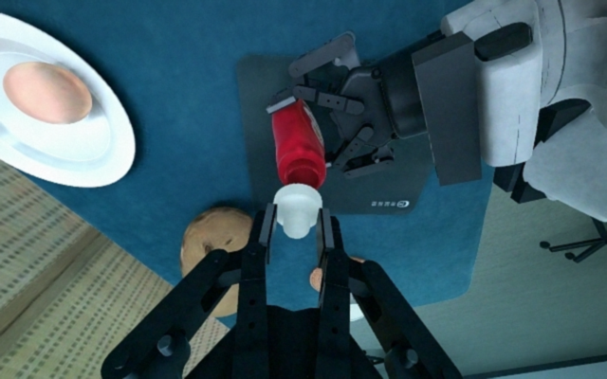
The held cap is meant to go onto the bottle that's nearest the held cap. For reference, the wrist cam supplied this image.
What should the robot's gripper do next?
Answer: Swing the held cap's rear end 4° right and 3° towards the camera, pivoting on its leading end. Shift the held cap 5.2 mm right and 12.1 mm towards the camera. Then push it straight on.
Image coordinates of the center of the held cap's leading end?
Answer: (298, 202)
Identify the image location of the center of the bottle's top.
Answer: (303, 181)
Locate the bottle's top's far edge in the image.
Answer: (303, 196)
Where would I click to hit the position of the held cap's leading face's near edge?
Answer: (296, 183)
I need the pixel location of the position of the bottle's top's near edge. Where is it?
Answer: (302, 165)
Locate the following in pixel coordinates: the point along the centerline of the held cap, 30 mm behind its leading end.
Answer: (296, 230)
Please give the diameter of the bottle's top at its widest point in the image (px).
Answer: 37 px
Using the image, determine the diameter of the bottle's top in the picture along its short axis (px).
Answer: 30 px
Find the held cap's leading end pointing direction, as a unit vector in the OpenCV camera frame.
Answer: [0.02, -0.63, 0.78]
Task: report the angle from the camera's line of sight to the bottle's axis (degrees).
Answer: 34°
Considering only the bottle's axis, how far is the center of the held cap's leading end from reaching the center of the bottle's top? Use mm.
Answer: 11.8 mm
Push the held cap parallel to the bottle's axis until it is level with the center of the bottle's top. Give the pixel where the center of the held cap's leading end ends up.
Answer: (297, 193)
